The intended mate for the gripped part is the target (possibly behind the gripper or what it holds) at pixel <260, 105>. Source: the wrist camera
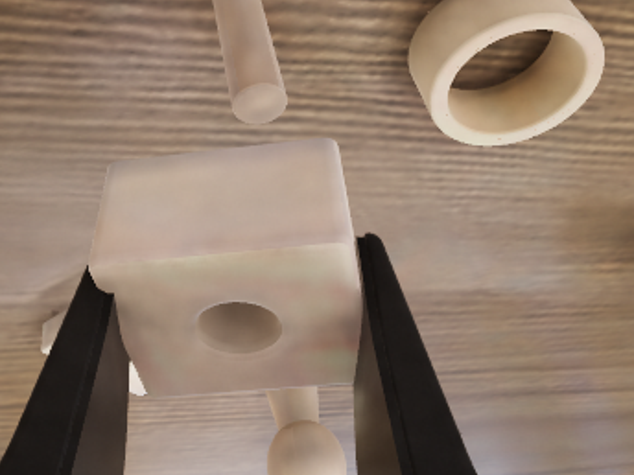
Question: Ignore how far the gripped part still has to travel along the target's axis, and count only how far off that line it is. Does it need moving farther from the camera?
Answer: No.
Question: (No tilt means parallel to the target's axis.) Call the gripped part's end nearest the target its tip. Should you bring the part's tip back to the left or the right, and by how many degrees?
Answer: The left, 8°
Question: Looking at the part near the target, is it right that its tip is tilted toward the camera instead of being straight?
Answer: No
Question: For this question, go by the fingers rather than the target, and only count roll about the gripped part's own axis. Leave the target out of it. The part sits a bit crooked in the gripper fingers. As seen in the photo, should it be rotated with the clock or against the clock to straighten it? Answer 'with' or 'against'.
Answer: with
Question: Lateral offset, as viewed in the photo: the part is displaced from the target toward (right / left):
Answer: Left
